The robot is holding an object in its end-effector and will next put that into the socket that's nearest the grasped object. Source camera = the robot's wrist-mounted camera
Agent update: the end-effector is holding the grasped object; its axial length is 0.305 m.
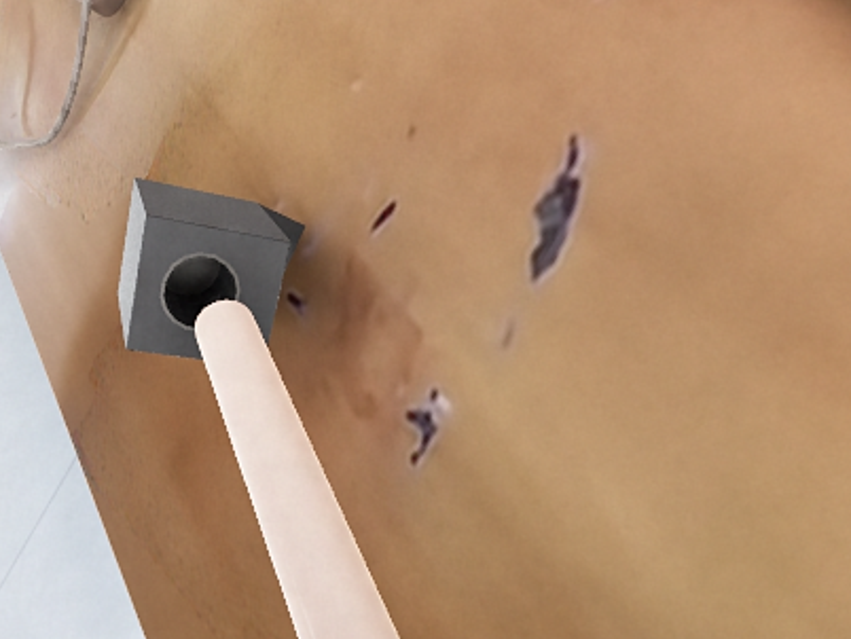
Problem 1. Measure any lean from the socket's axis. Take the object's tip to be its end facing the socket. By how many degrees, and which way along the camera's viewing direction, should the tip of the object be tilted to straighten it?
9° away from the camera
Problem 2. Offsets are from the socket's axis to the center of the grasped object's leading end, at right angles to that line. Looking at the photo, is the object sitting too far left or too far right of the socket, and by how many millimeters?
Too far right, 1.6 mm
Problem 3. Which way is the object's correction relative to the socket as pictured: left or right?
Left
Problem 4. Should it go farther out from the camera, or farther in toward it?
Farther in toward the camera, 2.2 mm.
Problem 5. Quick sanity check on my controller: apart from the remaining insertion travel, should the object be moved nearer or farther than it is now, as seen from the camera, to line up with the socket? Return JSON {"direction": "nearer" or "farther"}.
{"direction": "nearer"}
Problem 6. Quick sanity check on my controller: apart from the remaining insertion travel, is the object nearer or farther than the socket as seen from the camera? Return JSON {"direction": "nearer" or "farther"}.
{"direction": "farther"}
